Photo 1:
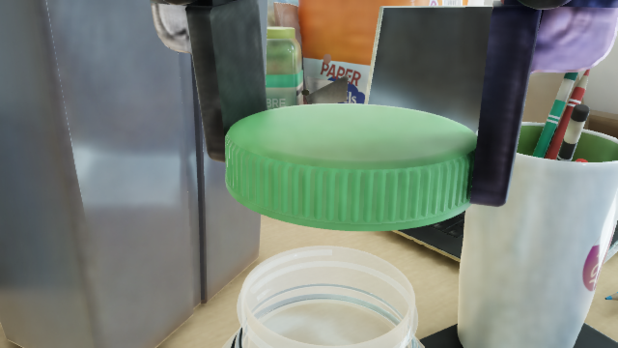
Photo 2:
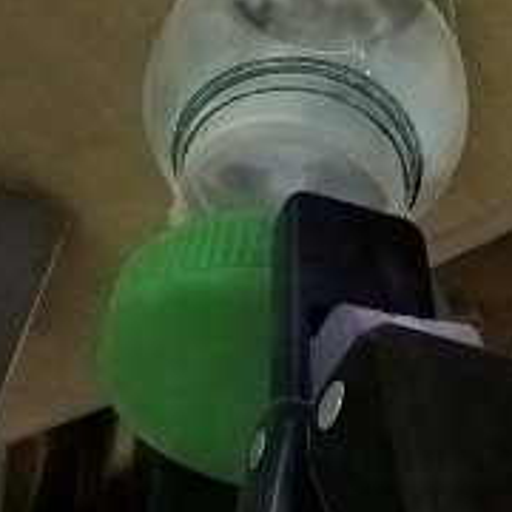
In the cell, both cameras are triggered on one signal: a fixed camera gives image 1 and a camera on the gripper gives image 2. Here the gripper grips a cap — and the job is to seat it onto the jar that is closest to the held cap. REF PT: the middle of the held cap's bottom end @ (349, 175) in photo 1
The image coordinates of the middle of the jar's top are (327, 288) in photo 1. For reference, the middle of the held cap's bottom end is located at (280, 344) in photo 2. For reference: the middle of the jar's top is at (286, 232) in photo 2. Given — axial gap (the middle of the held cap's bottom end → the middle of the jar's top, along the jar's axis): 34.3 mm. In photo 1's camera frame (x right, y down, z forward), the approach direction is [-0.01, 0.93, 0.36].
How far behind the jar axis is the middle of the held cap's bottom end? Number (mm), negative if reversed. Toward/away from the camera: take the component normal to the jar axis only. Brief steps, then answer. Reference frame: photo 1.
Photo 1: leading end at (349, 175), jar at (327, 288)
Photo 2: leading end at (280, 344), jar at (286, 232)
Let g be the gap along the axis, d the offset away from photo 1's camera, and s the offset to the right in photo 1
s ≈ 4.5 mm
In photo 1 it looks 26.8 mm out along the axis: 0.82 g + 0.57 d - 0.01 s = 26.8
In photo 2 it looks 2.0 mm across the axis (right is positive): -1.0 d - 0.08 s = 2.0
Solving: g = 34.4 mm, d = -2.4 mm
Final answer: -2.4

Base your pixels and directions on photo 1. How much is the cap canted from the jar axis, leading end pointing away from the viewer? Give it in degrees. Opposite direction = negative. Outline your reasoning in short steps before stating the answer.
If it were straight, the cap would be seen about 69° from end-on
It's seen about 70° from end-on
Its tail end leans 70 - 69 = 1° away from the viewer, so its leading end points toward the viewer
Final answer: -1

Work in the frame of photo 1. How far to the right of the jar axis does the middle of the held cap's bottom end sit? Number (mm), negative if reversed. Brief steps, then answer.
Leading end at (349, 175), jar at (327, 288)
Gap along the axis ≈ 34.3 mm
Pushed straight on, it lands at (343, 294)
Its miss has a component of 16.5 px to the right
Scale that way ≈ 3.67 px/mm
Offset = 16.5 / 3.67 = 4.5 mm
Final answer: 4.5

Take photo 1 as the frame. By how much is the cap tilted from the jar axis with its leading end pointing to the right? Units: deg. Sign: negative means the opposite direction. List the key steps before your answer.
Leading end at (349, 175)
10 mm back along its center line: (350, 135)
If it were straight, that would be at (350, 136)
The difference has a component of 0.0 px to the left
At about 4.24 px/mm, that's 0.0 / 4.24 = 0.0 mm
Its tail end leans asin(0.0 / 10) = 0° that way
Final answer: 0
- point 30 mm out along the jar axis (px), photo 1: (330, 187)
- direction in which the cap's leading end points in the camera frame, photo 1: [-0.01, 0.94, 0.34]
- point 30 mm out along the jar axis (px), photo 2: (268, 341)
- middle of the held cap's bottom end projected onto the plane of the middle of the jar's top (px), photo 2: (298, 216)
